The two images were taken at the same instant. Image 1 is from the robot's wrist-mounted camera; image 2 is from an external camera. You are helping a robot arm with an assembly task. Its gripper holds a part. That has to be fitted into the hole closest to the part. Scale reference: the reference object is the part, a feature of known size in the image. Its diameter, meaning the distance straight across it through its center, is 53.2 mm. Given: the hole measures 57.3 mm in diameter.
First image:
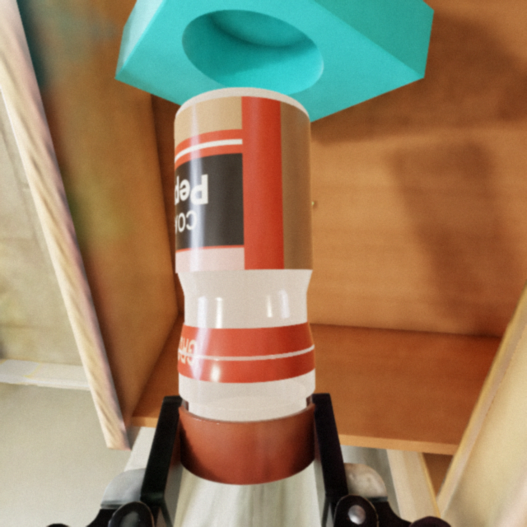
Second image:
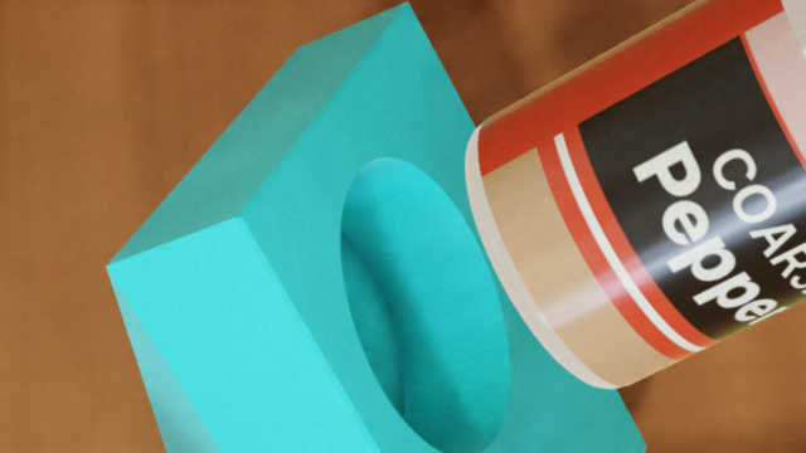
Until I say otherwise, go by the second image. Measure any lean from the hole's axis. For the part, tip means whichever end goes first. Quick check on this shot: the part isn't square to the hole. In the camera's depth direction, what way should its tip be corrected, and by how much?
Away from the camera, 5°
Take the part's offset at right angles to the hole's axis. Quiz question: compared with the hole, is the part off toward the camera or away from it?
Toward it
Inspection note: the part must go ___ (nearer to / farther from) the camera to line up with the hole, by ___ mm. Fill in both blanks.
Farther from, 2.0 mm
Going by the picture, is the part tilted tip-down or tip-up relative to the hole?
tip-down
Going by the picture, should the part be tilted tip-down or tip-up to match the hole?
tip-up
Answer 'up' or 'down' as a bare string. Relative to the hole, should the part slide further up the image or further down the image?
down
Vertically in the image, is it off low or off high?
High
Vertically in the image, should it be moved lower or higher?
Lower
